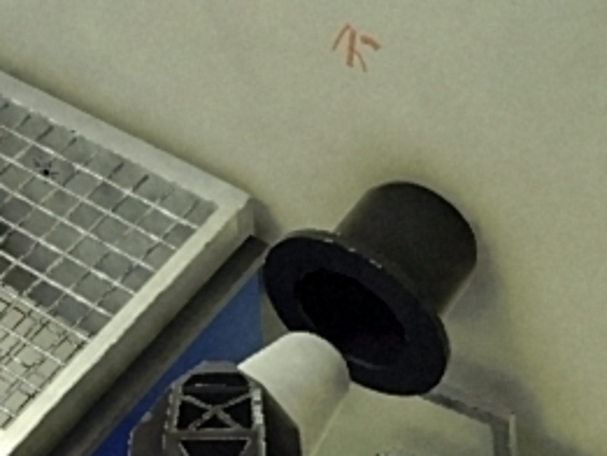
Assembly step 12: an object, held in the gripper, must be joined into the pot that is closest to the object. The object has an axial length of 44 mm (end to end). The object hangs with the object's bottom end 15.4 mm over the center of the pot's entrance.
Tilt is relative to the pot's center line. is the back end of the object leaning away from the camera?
no
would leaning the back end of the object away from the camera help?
yes
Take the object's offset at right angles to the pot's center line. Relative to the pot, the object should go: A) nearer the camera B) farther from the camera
A
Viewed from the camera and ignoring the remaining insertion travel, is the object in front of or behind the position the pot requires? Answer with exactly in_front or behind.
behind
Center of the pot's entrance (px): [350, 320]
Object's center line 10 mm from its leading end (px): [290, 393]
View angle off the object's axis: 41.3°
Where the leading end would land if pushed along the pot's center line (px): [347, 325]
